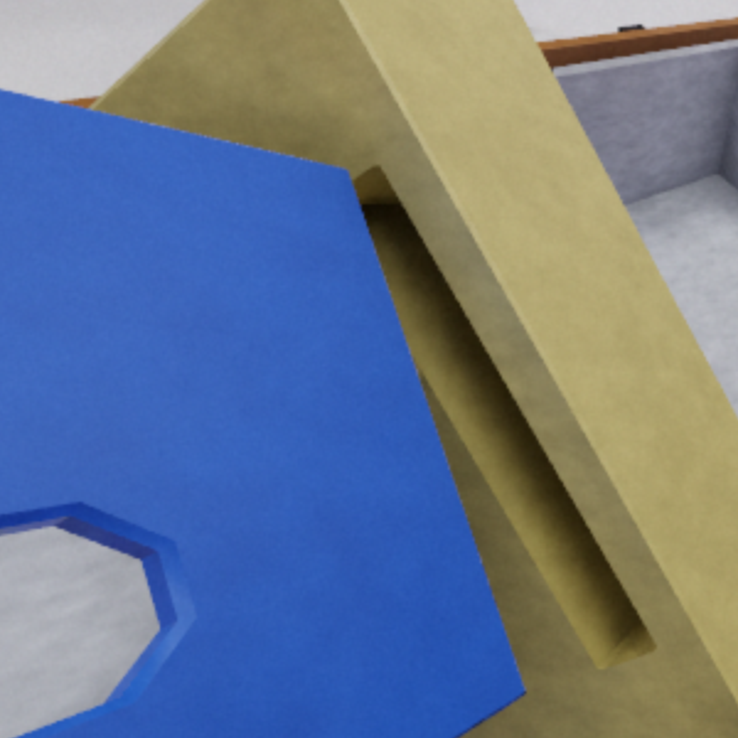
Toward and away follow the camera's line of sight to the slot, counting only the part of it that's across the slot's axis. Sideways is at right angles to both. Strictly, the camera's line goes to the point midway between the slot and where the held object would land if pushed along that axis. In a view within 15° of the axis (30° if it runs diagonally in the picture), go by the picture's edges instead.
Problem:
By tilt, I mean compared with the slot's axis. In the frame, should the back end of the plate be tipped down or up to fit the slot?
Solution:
down
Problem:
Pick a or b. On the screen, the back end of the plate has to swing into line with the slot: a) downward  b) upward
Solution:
a
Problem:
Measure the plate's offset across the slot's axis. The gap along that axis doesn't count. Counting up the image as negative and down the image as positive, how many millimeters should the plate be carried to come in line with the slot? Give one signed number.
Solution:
+3.6 mm
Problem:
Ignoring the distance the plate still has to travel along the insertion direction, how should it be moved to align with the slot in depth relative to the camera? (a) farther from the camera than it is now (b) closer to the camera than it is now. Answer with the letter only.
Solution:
a
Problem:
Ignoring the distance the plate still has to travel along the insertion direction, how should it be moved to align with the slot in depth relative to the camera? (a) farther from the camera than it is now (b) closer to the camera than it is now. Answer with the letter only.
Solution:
a
